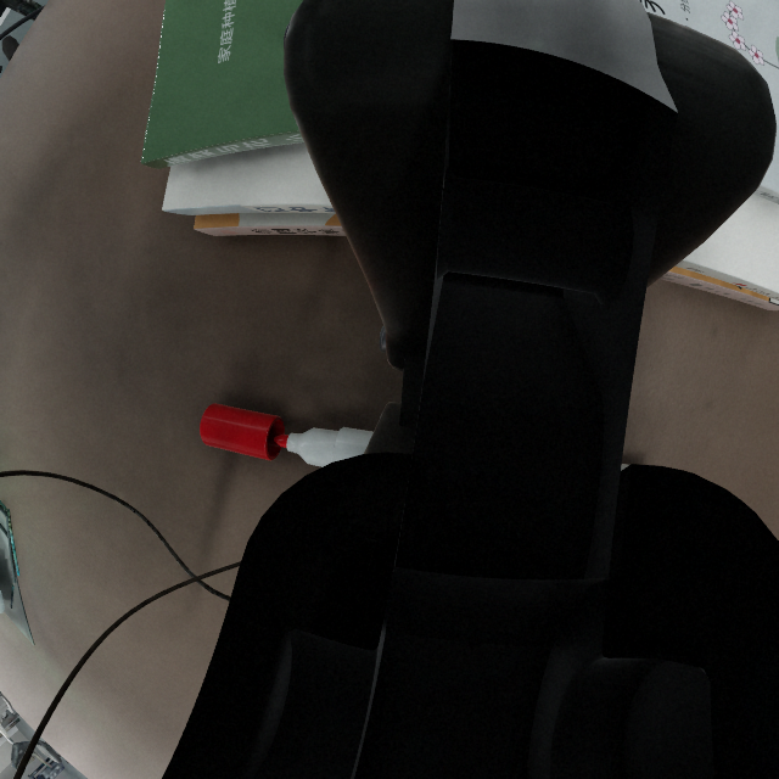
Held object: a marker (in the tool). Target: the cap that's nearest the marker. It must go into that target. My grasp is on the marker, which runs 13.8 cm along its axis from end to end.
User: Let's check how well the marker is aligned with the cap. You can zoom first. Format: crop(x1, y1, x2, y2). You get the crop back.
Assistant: crop(240, 390, 380, 530)
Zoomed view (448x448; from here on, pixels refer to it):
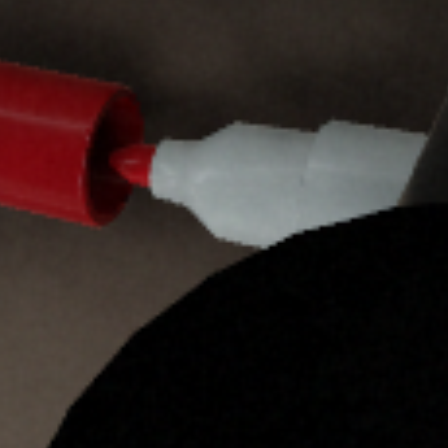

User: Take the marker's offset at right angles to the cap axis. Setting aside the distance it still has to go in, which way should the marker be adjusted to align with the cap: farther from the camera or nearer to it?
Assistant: Farther

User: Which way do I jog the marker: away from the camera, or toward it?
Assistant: away

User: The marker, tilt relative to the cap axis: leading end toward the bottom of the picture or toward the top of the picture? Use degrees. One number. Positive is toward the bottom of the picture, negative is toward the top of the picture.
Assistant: 1.1
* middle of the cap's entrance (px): [114, 157]
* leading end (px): [112, 158]
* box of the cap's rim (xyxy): [88, 98, 139, 215]
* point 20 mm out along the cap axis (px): [278, 190]
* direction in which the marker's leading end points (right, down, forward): [-0.98, -0.13, 0.14]
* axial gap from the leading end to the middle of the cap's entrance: 1.3 mm
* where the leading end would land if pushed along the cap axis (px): [101, 156]
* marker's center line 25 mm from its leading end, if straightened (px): [324, 201]
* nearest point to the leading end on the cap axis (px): [125, 159]
